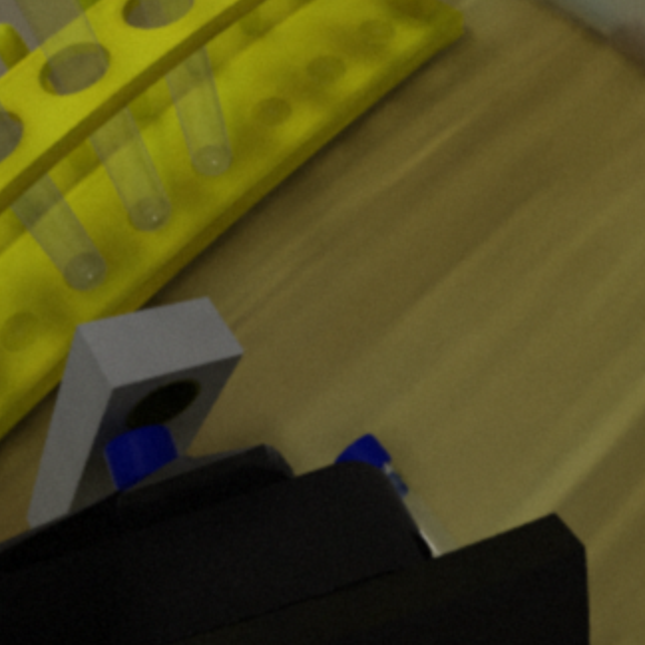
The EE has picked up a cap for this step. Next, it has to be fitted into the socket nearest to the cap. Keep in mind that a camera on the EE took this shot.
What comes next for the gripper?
Tilt the cap's tail end 10 degrees right and 6 degrees closer to the camera, pivoting on its leading end. Move the cap 9.0 mm right and 2.5 mm closer to the camera. Then guide it straight in.
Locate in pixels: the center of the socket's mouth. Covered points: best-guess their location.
(163, 405)
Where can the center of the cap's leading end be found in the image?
(136, 439)
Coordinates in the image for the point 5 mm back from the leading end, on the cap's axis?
(143, 459)
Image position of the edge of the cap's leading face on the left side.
(103, 451)
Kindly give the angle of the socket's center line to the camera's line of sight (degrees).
66
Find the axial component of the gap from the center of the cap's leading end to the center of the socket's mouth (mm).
2.8
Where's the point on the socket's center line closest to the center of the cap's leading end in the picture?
(169, 415)
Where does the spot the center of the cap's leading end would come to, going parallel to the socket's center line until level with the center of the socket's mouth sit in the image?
(131, 429)
